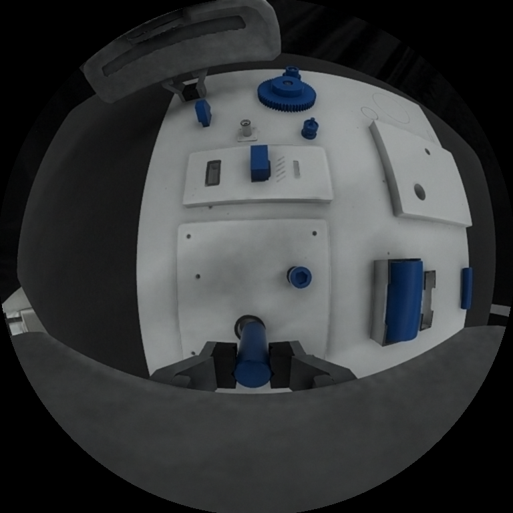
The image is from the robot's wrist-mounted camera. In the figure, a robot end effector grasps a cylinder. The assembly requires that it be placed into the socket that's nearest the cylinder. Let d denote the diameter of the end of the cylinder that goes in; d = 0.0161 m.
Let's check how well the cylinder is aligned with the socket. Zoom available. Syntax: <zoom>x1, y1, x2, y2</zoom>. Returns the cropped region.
<zoom>200, 290, 300, 390</zoom>
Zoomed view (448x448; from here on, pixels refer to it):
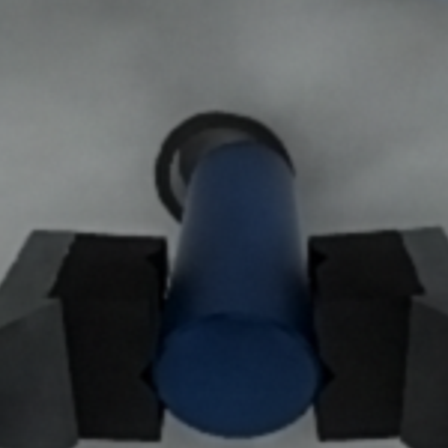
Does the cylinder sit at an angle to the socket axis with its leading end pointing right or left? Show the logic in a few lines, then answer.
Leading end at (242, 188)
30 mm back along its center line: (239, 281)
If it were straight, that would be at (222, 274)
The difference has a component of 18.7 px right
At about 8.6 px/mm, that's 18.7 / 8.6 = 2.2 mm
Its back end leans asin(2.2 / 30) = 4° that way, so its leading end points left
Final answer: Left
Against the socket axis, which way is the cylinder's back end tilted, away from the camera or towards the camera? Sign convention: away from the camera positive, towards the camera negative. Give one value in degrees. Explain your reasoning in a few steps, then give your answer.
If it were straight, the cylinder would be seen about 21° from end-on
It's seen about 22° from end-on
Its back end leans 22 - 21 = 1° away from the camera, so its leading end points towards the camera
Final answer: 1
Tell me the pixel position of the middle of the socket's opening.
(224, 179)
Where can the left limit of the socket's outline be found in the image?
(171, 164)
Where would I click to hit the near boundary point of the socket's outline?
(237, 129)
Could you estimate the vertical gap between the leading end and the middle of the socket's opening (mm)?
3.5 mm
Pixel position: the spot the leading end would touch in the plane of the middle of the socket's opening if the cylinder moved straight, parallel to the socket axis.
(244, 181)
